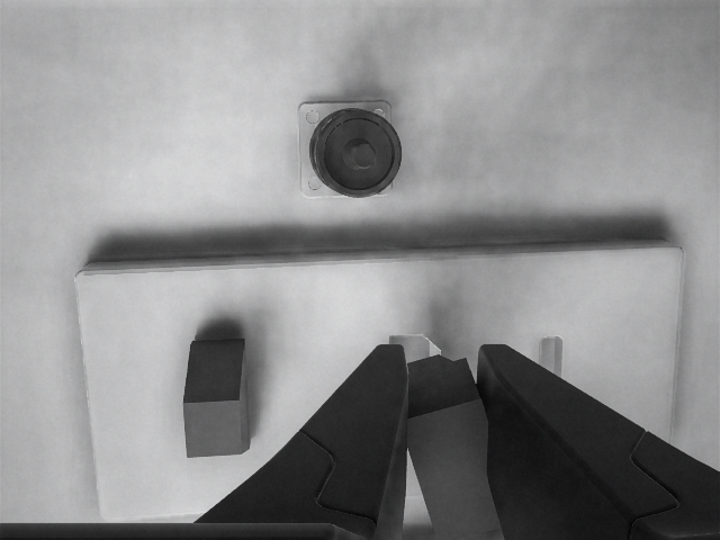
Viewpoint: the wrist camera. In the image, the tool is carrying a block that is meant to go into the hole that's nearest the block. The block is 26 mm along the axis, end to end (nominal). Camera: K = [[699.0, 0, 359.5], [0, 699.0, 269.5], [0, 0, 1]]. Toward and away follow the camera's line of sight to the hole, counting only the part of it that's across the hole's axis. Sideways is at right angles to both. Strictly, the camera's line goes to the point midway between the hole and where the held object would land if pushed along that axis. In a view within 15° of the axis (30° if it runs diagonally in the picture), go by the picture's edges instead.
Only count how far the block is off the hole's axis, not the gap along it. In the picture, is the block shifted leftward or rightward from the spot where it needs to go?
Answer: It's shifted rightward.
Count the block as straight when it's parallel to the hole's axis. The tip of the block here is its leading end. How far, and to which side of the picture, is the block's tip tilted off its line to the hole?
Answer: 7° to the right
